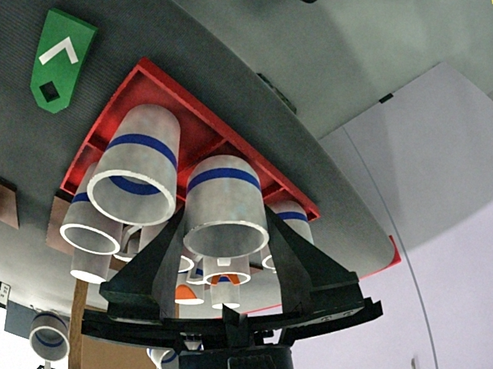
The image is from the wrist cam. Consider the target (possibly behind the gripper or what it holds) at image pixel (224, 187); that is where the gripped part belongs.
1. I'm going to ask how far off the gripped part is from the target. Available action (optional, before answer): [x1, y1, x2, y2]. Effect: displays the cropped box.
[60, 90, 320, 350]
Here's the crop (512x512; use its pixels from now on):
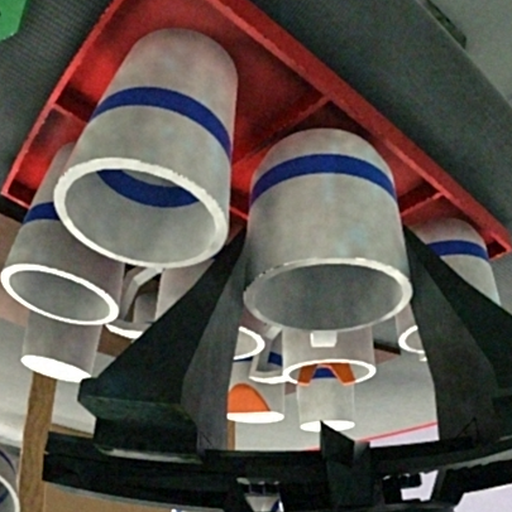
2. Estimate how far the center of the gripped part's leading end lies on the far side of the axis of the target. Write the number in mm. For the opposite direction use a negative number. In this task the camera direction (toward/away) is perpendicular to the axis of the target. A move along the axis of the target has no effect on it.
-19.4
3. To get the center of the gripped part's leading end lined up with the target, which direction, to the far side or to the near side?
far side
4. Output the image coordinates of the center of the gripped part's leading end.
[321, 172]
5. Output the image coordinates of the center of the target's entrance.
[324, 192]
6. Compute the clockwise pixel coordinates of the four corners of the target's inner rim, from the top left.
[206, 193], [330, 99], [441, 192], [321, 255]
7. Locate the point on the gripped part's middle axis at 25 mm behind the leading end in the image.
[323, 221]
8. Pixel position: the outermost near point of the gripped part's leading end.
[319, 127]
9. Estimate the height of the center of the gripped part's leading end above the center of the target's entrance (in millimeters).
4.9
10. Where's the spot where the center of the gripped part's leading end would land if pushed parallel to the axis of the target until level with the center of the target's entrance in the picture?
[321, 163]
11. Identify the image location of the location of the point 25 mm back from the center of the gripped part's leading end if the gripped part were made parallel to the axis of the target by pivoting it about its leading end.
[323, 222]
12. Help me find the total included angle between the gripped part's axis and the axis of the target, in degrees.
1
